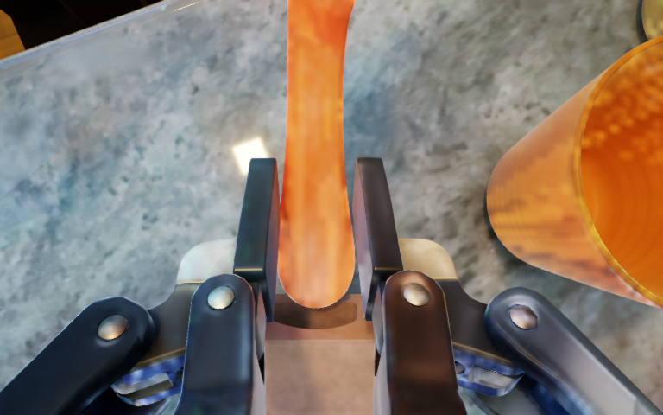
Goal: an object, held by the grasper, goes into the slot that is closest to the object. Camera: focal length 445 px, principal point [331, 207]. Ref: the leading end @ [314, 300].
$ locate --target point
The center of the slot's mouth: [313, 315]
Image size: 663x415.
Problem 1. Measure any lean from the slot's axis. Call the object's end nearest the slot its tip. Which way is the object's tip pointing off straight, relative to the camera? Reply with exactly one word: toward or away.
away

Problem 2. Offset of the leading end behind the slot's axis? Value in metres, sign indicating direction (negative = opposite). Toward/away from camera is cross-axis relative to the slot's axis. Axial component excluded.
0.002

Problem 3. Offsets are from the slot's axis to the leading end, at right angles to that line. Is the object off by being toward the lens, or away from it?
Away from the lens, 2 mm.
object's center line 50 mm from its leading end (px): [318, 172]
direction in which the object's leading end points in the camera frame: [-0.04, 0.81, 0.59]
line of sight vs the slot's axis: 49.3°
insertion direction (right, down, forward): [-0.04, 0.89, 0.45]
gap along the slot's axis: 0.004 m
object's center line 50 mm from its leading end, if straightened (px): [317, 159]
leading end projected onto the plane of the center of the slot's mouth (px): [314, 311]
